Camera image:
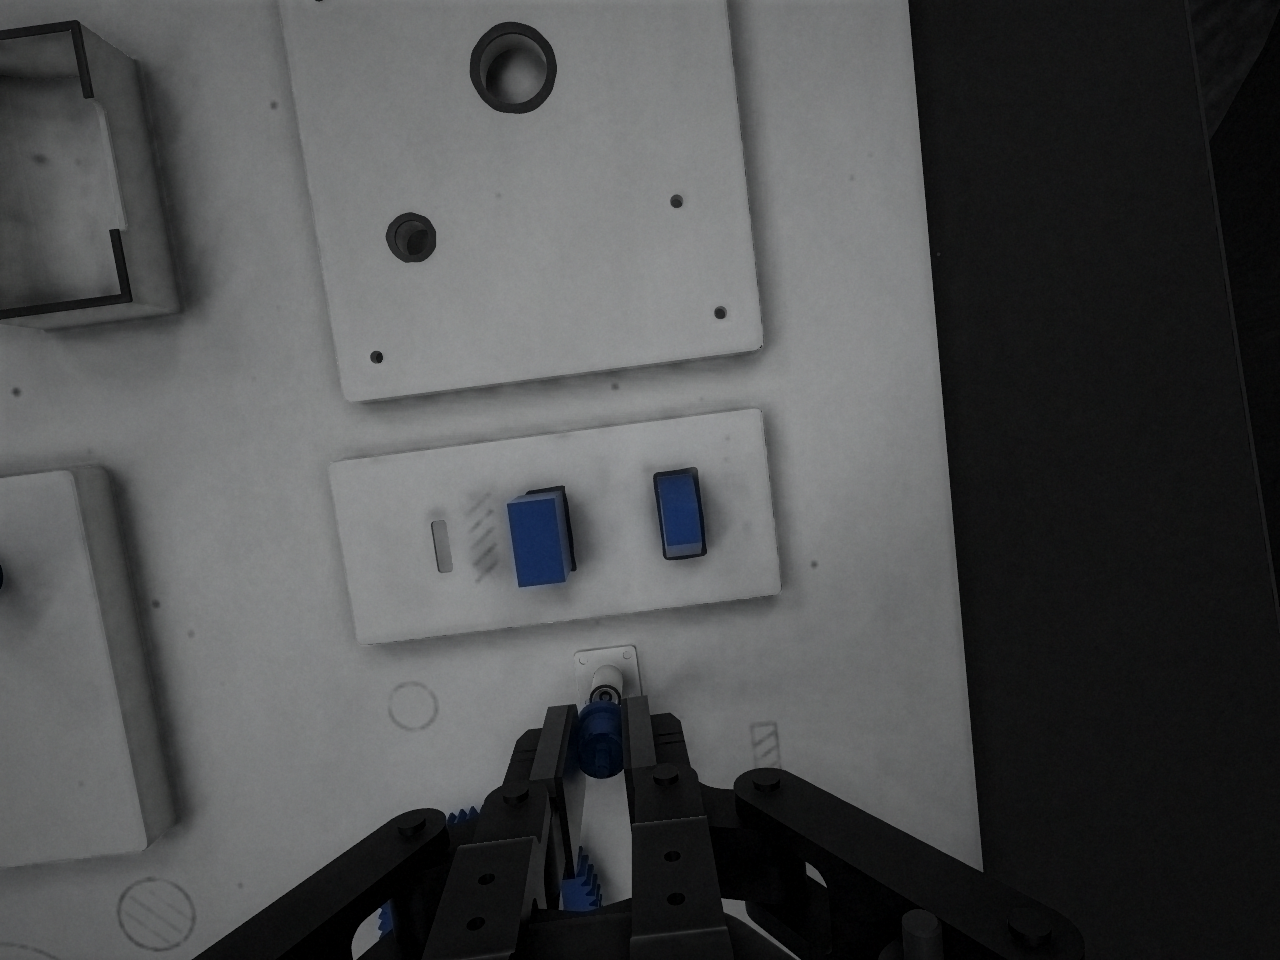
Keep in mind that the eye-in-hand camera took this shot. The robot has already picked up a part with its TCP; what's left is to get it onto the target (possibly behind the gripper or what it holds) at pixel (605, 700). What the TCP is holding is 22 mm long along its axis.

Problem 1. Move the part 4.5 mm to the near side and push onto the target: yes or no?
No. Swing the part's back end 3° left and 5° to the near side, pivoting on its leading end. Then make that move, and push it straight on.
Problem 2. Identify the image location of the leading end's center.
[602, 724]
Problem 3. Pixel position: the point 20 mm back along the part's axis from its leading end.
[601, 768]
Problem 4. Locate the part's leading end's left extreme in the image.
[576, 721]
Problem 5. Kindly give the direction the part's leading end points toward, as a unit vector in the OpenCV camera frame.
[-0.04, -0.18, 0.98]
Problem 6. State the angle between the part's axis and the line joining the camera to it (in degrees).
29°
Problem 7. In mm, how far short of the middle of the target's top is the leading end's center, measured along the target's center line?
4.2 mm
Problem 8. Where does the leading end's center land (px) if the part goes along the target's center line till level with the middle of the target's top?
[603, 717]
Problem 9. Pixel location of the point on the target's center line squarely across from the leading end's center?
[604, 707]
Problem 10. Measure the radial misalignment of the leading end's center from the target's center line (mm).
4.5 mm
